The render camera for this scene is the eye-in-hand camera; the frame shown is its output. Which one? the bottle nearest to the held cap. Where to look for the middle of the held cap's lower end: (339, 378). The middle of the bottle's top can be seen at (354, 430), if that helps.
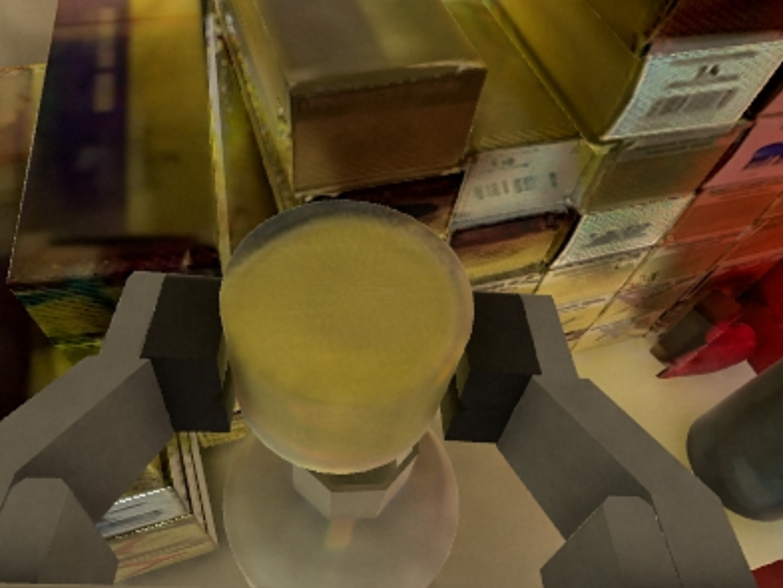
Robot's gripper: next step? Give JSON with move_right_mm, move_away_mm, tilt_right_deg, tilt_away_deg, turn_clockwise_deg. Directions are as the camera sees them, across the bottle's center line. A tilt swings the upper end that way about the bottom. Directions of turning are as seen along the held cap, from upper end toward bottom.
{"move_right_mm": 4.3, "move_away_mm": 2.9, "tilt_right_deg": 0, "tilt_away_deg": -1, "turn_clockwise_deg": 0}
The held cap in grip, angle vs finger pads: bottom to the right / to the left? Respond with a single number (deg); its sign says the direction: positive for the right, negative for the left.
-0.3
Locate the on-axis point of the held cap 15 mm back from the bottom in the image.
(344, 328)
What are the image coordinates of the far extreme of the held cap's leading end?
(352, 297)
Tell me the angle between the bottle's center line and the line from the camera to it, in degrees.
23.2
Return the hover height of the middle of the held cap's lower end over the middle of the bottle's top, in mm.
27.4
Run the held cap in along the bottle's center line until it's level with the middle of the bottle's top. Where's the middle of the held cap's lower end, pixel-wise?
(332, 440)
